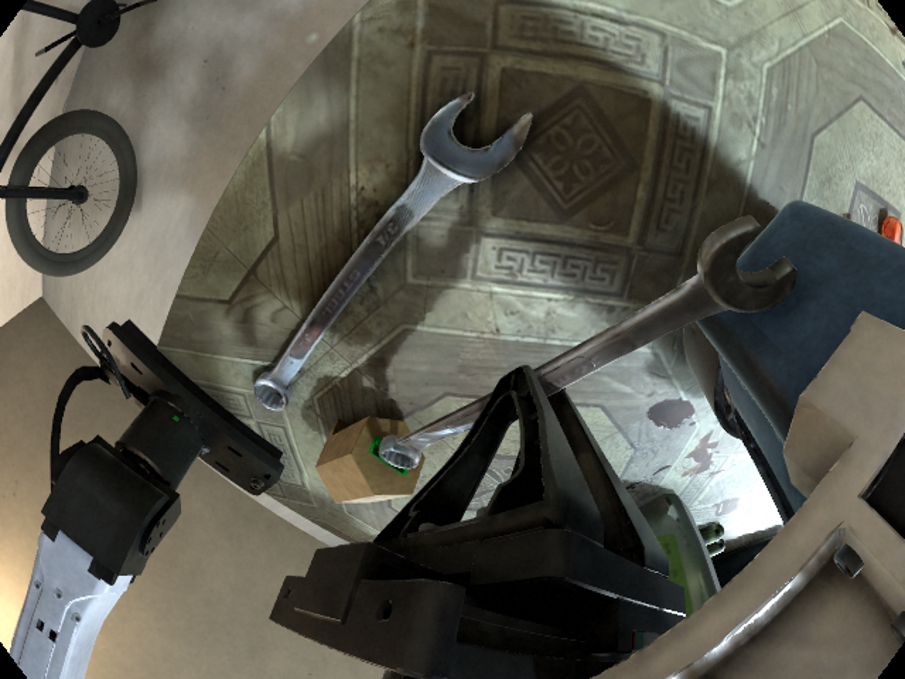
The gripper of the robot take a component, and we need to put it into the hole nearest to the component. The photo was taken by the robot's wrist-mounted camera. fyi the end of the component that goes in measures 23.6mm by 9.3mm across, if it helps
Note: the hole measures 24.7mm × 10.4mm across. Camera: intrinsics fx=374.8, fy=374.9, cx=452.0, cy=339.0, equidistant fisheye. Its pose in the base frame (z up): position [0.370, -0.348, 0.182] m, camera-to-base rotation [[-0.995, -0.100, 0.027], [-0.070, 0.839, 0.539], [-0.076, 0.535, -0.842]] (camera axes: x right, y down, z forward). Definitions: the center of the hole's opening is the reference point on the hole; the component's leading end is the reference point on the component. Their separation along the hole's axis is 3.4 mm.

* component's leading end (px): (389, 456)
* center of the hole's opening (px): (390, 456)
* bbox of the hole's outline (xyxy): [371, 438, 408, 474]
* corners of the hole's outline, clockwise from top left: (378, 438), (408, 459), (403, 474), (371, 452)
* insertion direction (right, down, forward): [-0.68, 0.42, 0.61]
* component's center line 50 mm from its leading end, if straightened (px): (446, 436)
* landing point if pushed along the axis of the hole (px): (386, 457)
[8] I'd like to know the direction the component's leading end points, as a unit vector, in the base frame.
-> [0.59, 0.76, -0.25]
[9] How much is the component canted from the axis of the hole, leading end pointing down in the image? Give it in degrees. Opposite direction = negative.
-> 2
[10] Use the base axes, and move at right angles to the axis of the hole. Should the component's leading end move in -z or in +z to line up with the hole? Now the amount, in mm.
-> -z, 2 mm
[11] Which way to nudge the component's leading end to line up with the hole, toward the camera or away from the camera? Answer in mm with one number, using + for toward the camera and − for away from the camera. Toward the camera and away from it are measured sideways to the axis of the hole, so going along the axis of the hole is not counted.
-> -3
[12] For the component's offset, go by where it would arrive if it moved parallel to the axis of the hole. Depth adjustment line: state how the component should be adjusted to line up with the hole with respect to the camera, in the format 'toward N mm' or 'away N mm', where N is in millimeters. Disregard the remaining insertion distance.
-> away 3 mm
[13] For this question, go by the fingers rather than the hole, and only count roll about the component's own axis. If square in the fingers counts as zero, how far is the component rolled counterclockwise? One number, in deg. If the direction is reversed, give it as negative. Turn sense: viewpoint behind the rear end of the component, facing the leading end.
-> 3
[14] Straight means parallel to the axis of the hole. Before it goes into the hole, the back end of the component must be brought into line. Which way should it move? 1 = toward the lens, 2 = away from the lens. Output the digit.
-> 2
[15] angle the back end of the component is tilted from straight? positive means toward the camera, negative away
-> +3°
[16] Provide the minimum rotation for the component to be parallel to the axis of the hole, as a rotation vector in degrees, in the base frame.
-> [0, -1, -3]
